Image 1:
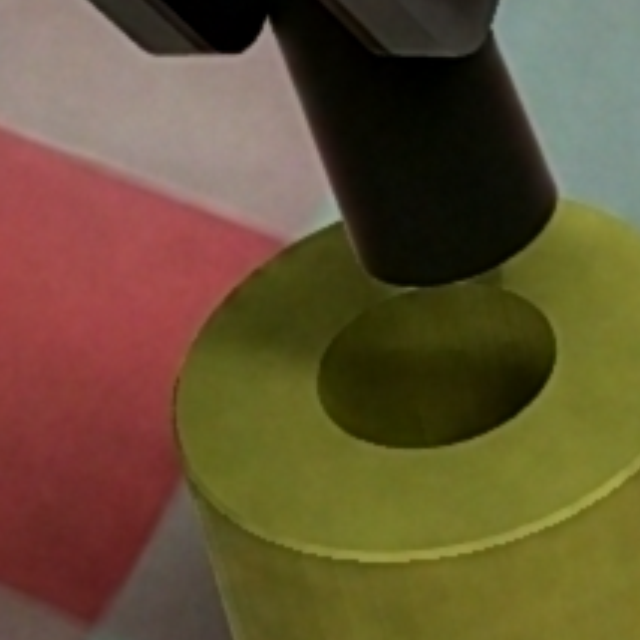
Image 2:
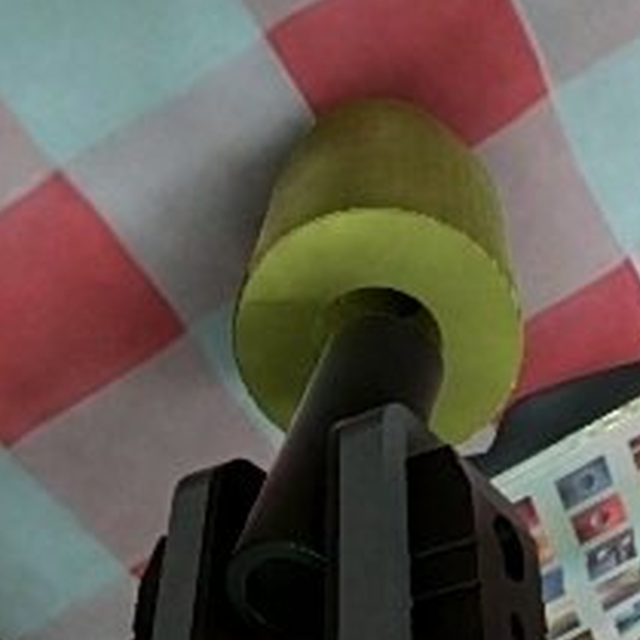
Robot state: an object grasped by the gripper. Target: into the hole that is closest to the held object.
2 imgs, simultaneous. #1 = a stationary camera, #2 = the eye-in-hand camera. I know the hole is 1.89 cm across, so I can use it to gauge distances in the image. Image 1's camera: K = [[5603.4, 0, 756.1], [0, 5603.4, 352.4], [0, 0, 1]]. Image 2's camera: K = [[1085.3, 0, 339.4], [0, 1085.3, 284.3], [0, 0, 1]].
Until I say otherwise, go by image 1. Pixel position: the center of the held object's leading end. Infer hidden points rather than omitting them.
(458, 226)
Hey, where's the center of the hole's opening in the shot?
(436, 364)
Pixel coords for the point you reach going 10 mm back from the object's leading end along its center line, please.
(416, 119)
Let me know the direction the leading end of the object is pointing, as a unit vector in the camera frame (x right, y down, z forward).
[0.29, 0.79, 0.55]
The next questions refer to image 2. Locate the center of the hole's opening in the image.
(376, 345)
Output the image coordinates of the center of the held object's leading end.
(384, 366)
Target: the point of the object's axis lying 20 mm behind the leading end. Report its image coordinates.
(348, 455)
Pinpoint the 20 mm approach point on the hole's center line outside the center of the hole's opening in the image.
(370, 420)
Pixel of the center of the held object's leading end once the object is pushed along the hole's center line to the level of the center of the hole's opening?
(387, 321)
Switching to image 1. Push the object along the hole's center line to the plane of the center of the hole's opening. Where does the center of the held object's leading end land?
(488, 349)
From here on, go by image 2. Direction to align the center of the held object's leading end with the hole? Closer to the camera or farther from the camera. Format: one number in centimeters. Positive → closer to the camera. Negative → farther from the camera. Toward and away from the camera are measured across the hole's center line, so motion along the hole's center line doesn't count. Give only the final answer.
-0.40
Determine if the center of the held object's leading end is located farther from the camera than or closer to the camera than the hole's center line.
Closer
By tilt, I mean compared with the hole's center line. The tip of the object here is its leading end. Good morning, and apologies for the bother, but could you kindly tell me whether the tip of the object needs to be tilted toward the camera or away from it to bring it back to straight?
Away
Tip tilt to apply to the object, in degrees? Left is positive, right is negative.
+10°
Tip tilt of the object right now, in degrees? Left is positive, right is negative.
-10°
